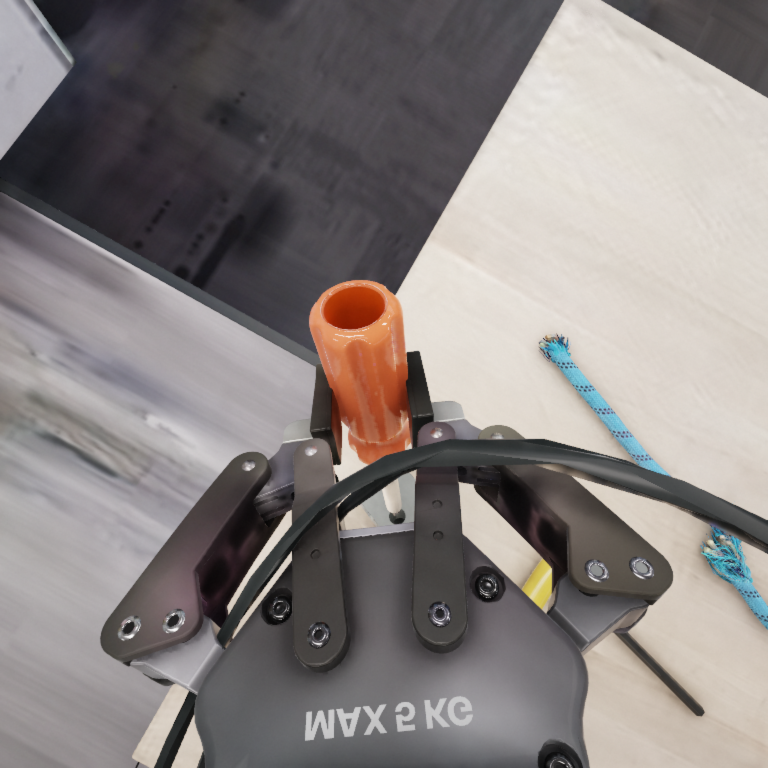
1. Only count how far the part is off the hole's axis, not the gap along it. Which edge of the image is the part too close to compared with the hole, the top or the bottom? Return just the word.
bottom

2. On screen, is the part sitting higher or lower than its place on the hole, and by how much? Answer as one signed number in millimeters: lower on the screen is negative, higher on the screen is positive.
-3.7 mm

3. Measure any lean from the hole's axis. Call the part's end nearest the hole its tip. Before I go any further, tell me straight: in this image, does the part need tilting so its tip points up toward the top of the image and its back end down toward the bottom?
Yes

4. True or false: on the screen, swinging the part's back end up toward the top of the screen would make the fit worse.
True

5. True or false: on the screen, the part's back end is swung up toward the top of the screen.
True
